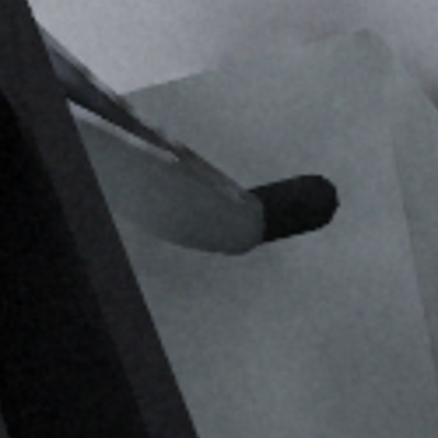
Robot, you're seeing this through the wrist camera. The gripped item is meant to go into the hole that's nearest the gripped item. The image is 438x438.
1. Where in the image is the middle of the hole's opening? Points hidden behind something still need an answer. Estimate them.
[275, 211]
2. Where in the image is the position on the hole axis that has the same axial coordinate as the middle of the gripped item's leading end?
[271, 206]
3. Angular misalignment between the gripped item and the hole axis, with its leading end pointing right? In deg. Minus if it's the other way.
2.7
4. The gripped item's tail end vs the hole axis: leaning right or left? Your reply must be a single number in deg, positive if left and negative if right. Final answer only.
2.7
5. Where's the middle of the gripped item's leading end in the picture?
[240, 242]
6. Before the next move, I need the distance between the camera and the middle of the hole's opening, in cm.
16.4 cm
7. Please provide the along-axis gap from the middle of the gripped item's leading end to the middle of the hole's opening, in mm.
1.0
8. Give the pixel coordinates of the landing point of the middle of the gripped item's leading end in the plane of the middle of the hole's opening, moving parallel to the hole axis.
[245, 246]
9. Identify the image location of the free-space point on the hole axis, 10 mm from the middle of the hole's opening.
[225, 163]
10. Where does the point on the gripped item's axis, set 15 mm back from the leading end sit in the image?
[148, 180]
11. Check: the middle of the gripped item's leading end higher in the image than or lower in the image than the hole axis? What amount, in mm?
2.1 mm lower
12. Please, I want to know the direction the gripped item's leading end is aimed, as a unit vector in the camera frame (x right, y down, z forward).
[0.46, 0.37, 0.80]
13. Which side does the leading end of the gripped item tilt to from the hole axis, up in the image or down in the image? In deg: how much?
1.9 degrees up
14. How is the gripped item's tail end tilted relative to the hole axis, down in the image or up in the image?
Down
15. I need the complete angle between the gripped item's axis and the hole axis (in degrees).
3.3
